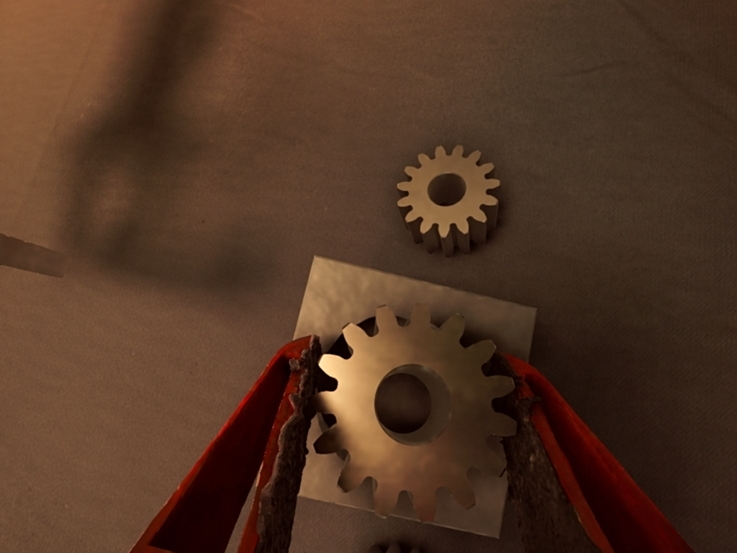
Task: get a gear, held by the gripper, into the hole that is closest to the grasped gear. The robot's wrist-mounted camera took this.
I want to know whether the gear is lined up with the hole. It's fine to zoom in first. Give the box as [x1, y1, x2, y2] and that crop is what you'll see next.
[270, 220, 570, 520]
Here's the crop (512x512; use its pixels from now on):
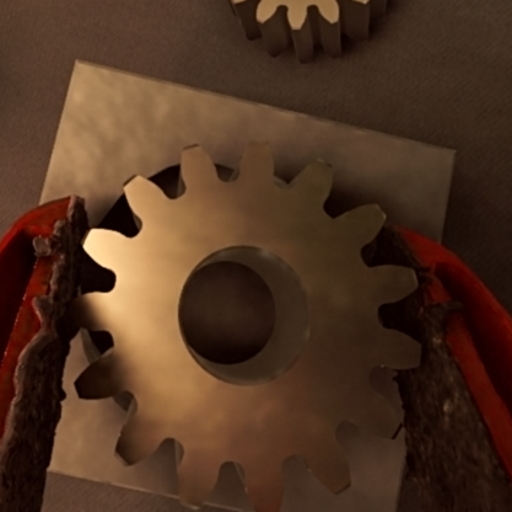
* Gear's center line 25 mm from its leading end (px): [244, 313]
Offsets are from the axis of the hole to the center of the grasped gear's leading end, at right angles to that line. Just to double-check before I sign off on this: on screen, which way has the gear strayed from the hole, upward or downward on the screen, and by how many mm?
Downward, 1.5 mm
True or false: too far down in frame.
True
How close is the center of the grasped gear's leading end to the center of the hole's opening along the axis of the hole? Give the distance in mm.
Can't tell exactly from nearly end-on: about 1 to 13 mm. A side view would settle it.
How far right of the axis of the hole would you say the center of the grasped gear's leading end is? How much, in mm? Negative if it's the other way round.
1.3
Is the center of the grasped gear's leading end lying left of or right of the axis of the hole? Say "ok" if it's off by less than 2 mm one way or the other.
ok
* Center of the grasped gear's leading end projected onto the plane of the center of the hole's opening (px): [221, 306]
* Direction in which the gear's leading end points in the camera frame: [-0.01, 0.30, 0.96]
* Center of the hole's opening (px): [213, 297]
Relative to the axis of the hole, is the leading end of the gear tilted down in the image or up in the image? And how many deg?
Down, 10 degrees
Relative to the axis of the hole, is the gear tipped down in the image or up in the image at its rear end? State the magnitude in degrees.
Up, 10 degrees
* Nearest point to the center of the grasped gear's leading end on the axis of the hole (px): [217, 301]
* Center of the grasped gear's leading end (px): [226, 311]
